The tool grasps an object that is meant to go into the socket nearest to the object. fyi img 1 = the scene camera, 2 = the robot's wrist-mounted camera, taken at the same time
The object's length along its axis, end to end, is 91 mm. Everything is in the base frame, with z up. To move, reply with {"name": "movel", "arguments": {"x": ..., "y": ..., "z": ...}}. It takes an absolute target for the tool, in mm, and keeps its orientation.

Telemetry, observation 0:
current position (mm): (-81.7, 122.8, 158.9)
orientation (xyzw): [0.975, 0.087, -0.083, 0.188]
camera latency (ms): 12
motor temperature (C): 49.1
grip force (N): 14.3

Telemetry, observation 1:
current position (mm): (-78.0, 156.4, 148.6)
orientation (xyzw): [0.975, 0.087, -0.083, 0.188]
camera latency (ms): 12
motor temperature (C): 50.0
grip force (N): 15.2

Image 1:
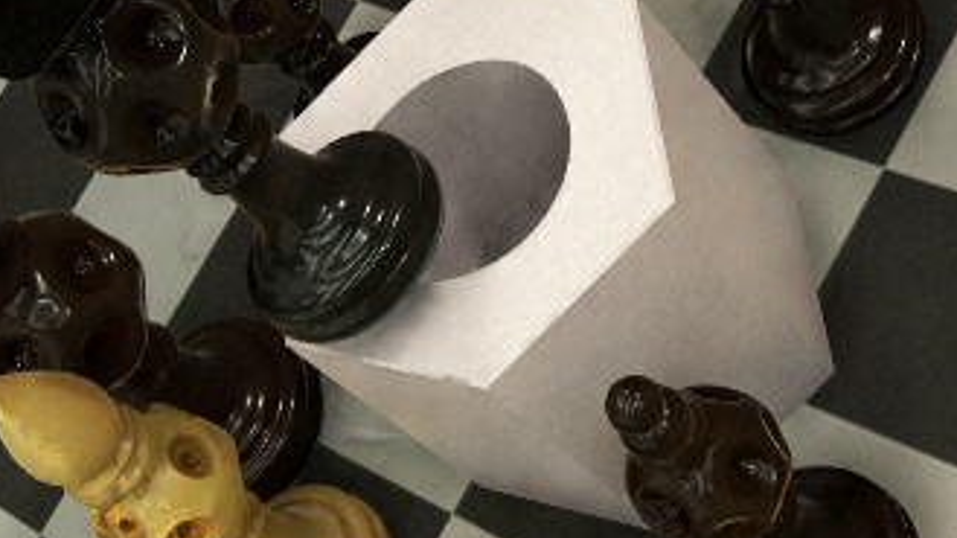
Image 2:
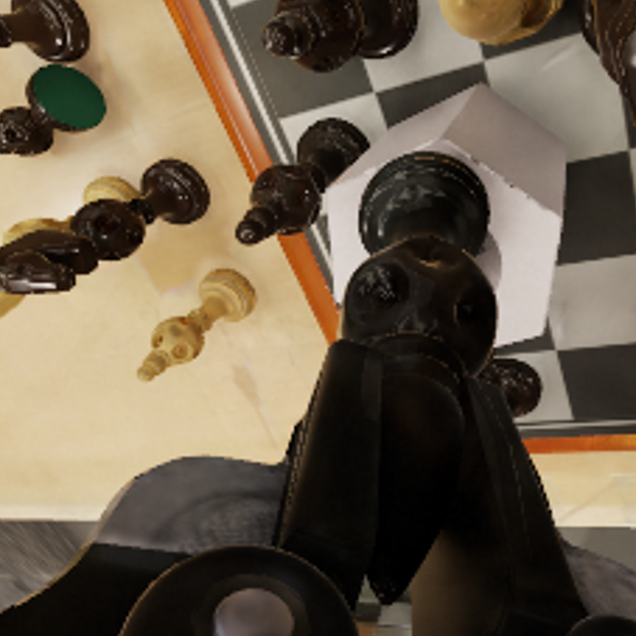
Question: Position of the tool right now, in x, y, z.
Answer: (-78.0, 156.4, 148.6)
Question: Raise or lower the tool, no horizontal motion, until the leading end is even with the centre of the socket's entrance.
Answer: {"name": "movel", "arguments": {"x": -78.0, "y": 156.4, "z": 143.7}}
